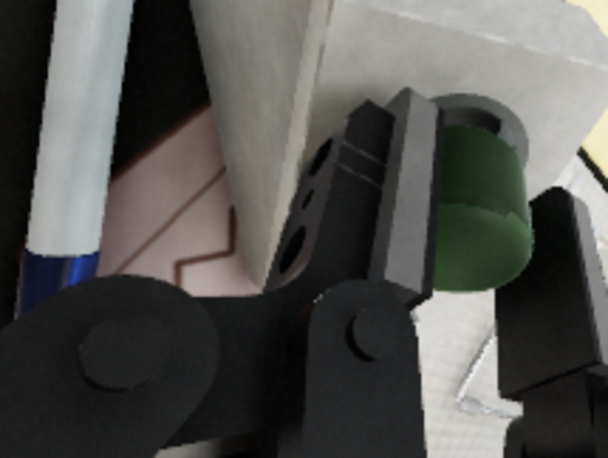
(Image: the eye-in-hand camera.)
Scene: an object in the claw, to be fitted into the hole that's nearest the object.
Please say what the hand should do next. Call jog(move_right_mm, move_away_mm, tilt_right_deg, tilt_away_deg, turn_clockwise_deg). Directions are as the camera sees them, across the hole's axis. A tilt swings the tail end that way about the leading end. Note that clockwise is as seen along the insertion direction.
jog(-0.1, 1.6, 12, 3, 0)
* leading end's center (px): x=452, y=177
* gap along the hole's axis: 5.1 mm
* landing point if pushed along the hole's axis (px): x=447, y=159
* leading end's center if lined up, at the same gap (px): x=453, y=182
